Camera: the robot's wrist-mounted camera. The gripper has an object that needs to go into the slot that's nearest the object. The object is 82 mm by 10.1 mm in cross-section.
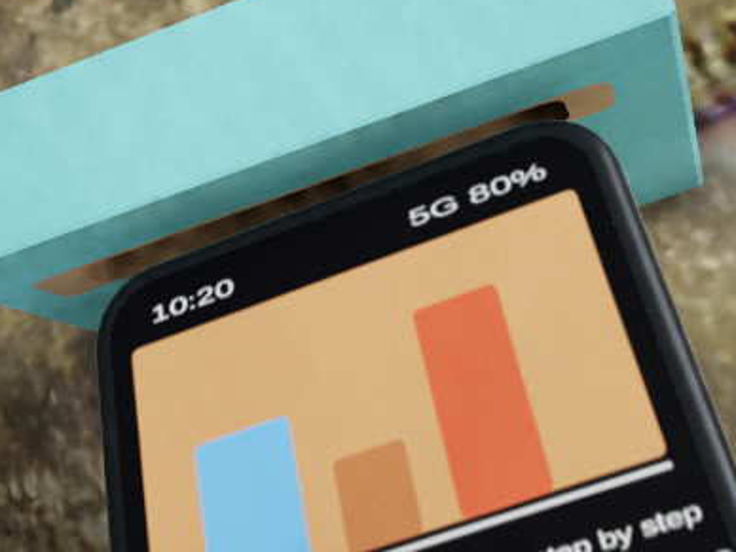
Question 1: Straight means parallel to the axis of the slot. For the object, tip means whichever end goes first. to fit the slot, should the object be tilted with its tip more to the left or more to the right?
left

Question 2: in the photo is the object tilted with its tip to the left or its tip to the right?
right

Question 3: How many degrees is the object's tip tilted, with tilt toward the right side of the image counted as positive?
2°

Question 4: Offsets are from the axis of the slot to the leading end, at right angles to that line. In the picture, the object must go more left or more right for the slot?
More left

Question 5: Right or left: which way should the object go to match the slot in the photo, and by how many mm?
Left, 3.1 mm

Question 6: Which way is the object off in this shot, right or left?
It's off to the right.

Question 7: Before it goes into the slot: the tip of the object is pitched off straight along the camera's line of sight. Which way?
Away from the lens

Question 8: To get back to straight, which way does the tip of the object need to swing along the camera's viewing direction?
Toward the camera

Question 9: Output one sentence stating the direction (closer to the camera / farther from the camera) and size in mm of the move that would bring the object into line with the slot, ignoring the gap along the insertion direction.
Move it 7.8 mm farther from the camera.

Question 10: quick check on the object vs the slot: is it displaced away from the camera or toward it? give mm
toward the camera, 7.8 mm

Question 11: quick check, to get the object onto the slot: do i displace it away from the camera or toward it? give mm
away from the camera, 7.8 mm
